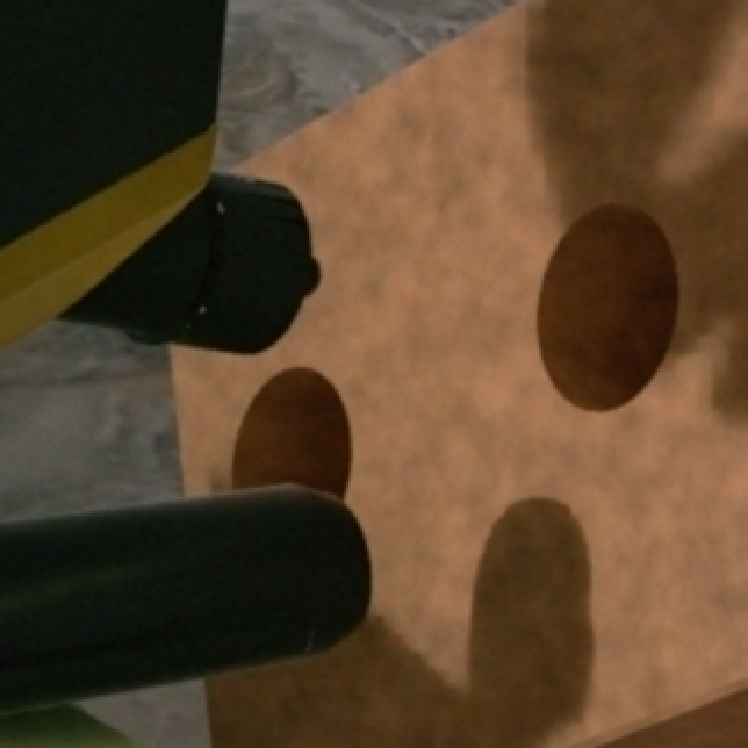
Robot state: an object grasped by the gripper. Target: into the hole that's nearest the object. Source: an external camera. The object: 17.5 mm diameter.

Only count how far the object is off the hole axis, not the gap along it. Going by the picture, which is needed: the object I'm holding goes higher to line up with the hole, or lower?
higher

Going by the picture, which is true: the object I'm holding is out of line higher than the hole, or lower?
lower

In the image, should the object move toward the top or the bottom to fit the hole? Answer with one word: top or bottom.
top

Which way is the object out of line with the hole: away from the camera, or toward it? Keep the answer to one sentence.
It is out of line away from the camera.
